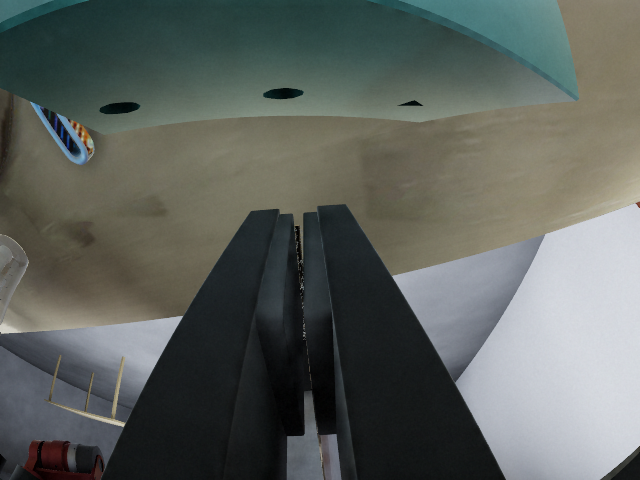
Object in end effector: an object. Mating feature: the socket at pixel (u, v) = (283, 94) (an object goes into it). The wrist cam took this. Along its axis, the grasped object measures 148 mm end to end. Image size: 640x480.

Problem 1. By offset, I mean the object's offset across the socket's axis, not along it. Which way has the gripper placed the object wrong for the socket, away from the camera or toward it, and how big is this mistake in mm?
Away from the camera, 11.8 mm.
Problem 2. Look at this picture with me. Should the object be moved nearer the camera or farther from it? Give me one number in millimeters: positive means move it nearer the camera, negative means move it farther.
+11.8 mm
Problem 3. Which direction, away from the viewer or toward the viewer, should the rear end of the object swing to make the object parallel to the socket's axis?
Toward
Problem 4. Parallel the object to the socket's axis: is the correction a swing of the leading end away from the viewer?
Yes
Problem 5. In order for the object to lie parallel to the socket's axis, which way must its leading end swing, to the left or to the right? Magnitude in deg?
Right, 0.4°
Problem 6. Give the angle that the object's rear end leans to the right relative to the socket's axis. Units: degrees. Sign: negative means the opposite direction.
0.4
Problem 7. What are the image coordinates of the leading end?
x=297, y=225
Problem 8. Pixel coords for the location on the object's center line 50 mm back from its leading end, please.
x=313, y=384
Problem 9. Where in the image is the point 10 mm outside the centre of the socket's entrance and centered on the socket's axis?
x=286, y=147
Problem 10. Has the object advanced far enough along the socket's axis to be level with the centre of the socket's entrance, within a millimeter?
No
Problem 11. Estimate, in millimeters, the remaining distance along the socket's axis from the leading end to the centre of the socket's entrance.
26.3 mm
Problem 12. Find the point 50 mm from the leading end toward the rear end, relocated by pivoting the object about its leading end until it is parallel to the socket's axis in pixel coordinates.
x=313, y=395
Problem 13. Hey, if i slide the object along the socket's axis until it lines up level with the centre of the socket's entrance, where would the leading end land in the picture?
x=289, y=108
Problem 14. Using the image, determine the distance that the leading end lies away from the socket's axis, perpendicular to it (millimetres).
11.8 mm
